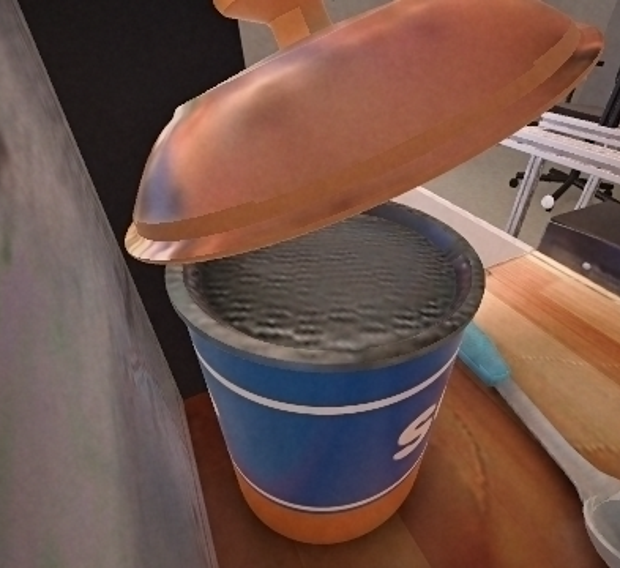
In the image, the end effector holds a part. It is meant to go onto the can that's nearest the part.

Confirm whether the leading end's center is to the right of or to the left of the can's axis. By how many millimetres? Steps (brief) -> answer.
Leading end at (342, 124), can at (336, 247)
Gap along the axis ≈ 24.9 mm
Pushed straight on, it lands at (338, 238)
Its miss has a component of 1.9 px right
Scale that way ≈ 4.37 px/mm
Offset = 1.9 / 4.37 = 0.4 mm
=> 0.4 mm right

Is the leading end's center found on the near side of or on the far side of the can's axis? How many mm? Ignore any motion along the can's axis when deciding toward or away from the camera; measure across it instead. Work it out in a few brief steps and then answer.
Leading end at (342, 124), can at (336, 247)
Gap along the axis ≈ 24.9 mm
Pushed straight on, it lands at (338, 238)
Its miss has a component of 8.9 px to the far side
Scale that way ≈ 2.14 px/mm
Offset = 8.9 / 2.14 = 4.2 mm
=> 4.2 mm to the far side

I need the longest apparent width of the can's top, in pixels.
322

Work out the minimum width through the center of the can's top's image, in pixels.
171

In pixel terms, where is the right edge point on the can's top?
(479, 252)

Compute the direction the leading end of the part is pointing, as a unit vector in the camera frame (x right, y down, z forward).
[0.35, 0.73, 0.59]

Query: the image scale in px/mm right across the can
4.5

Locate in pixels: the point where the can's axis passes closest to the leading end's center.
(339, 128)
